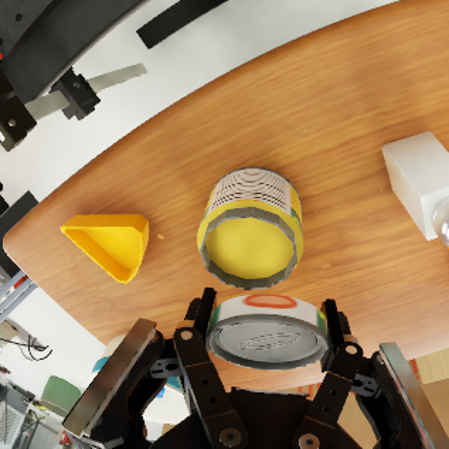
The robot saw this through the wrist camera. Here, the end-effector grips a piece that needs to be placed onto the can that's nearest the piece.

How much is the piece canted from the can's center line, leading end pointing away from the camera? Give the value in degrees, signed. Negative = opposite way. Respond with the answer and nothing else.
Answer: -9
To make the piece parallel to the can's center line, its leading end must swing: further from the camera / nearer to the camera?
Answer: Further
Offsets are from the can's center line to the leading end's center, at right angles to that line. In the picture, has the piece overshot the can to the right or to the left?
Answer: It has overshot to the right.
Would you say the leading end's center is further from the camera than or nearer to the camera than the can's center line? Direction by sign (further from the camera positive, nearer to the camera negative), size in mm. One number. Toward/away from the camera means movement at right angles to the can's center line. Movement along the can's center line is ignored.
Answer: +20.9
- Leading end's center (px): (268, 326)
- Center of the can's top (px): (248, 256)
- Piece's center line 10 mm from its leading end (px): (267, 342)
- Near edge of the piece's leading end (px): (274, 294)
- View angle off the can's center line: 41°
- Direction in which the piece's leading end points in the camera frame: [0.11, -0.75, 0.65]
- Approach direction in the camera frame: [0.10, -0.64, 0.76]
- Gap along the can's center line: 31.6 mm
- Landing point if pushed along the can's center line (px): (271, 284)
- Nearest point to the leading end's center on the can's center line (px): (242, 298)
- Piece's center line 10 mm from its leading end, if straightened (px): (267, 341)
